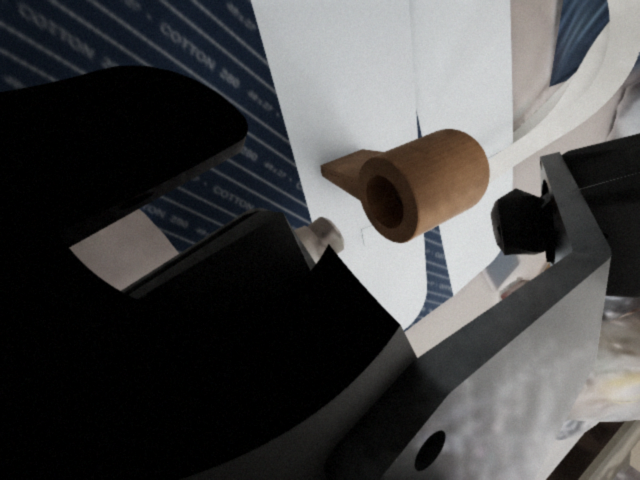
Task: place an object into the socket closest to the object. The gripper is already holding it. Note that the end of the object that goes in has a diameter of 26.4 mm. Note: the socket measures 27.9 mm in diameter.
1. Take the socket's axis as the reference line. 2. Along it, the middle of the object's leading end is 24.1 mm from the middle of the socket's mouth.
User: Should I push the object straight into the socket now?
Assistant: No. Tilt the object's tail end 10 degrees toward the top of the picture, pivoting on its leading end. Move the object 2.9 mm toward the top of the picture and 17.6 mm toward the viewer. Then guide it straight in.
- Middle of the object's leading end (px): (333, 231)
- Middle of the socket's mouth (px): (382, 202)
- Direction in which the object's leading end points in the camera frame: [0.80, -0.57, 0.22]
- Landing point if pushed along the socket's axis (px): (369, 215)
